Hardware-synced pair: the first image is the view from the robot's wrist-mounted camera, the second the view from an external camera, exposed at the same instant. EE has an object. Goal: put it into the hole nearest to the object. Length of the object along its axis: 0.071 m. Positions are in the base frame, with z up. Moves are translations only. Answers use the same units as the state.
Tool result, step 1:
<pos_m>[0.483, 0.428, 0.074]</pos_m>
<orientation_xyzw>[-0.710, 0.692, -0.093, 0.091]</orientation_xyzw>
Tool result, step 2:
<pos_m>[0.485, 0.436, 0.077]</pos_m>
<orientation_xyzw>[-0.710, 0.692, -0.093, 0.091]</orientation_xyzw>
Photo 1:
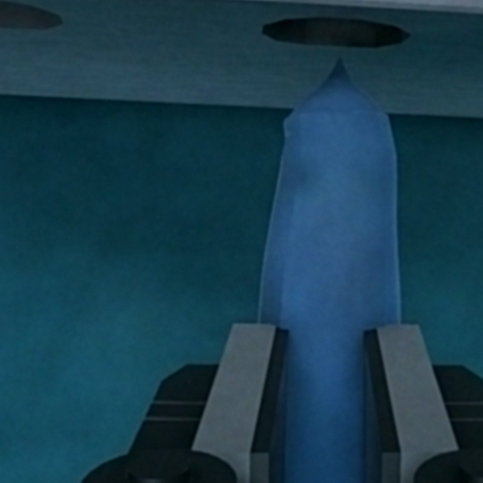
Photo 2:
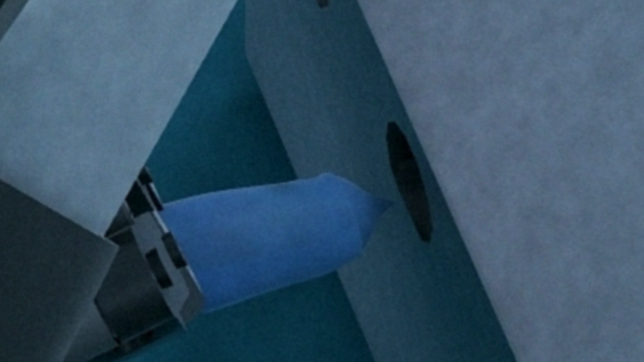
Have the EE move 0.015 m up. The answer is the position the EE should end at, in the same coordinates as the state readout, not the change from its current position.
[0.485, 0.436, 0.092]
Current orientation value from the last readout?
[-0.710, 0.692, -0.093, 0.091]
